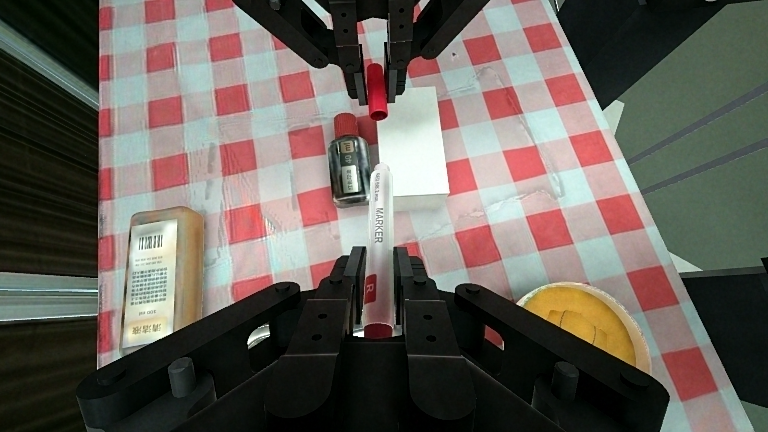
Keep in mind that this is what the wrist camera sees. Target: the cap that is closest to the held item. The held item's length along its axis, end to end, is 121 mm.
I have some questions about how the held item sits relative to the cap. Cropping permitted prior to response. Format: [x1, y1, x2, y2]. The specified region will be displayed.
[280, 70, 440, 230]
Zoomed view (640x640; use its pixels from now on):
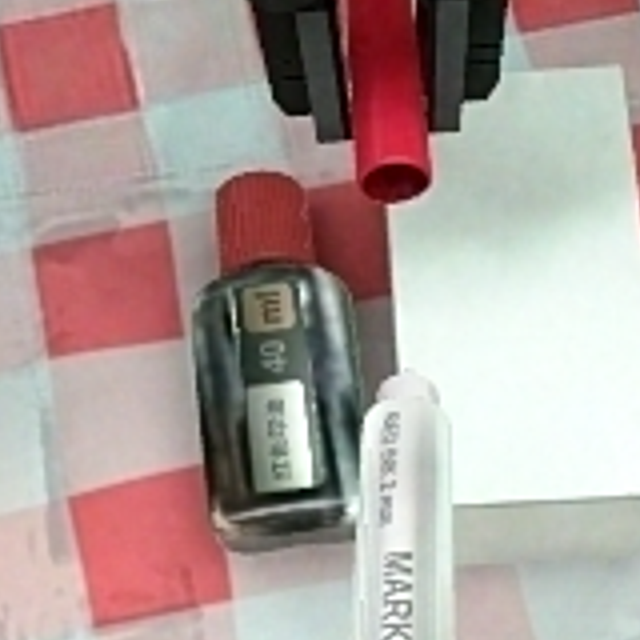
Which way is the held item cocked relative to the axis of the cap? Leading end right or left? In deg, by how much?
Right, 4 degrees
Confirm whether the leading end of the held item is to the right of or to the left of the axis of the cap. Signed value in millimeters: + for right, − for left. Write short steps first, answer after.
Leading end at (408, 371), cap at (395, 183)
Gap along the axis ≈ 36.8 mm
Pushed straight in, it lands at (392, 183)
Its miss has a component of 2.8 px left
Scale that way ≈ 5.55 px/mm
Offset = 2.8 / 5.55 = 0.5 mm
Answer: -0.5
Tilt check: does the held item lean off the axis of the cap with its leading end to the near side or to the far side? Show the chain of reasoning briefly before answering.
If it were straight, the held item would be seen about 65° from end-on
It's seen about 39° from end-on
Its rear end leans 65 - 39 = 26° to the near side, so its leading end points to the far side
Answer: Far side
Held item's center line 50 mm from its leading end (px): (403, 593)
